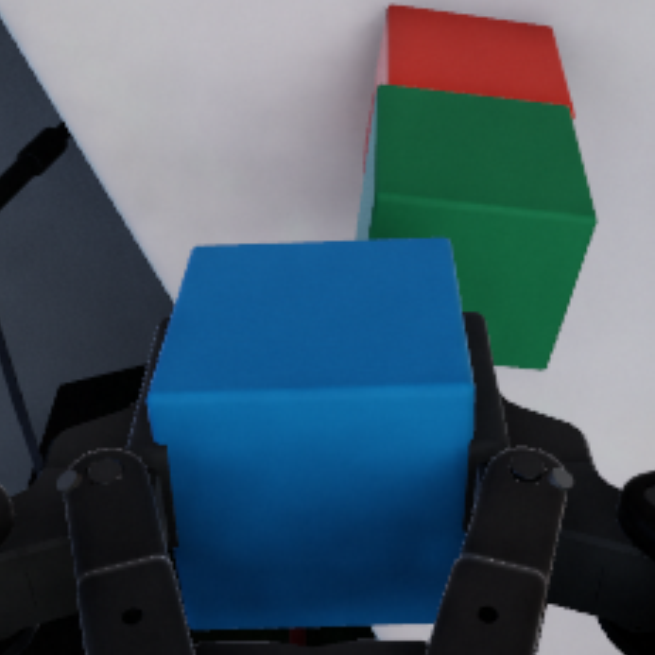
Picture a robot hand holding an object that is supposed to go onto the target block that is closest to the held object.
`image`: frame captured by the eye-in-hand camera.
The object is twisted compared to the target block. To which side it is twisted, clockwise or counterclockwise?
Counterclockwise

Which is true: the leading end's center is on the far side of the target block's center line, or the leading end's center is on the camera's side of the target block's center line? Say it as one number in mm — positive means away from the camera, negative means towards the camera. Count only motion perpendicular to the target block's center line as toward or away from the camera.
-16.5

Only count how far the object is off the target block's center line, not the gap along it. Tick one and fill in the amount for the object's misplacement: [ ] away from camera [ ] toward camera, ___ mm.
Toward camera, 16.5 mm

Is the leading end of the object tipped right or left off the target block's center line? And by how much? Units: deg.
1 deg left

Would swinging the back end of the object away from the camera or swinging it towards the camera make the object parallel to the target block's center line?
away

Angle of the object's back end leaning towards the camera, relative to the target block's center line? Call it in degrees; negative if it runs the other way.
11
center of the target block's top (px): (468, 291)
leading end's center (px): (327, 350)
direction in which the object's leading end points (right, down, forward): [0.00, -0.53, 0.85]
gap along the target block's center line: 35.6 mm
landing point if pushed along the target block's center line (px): (333, 240)
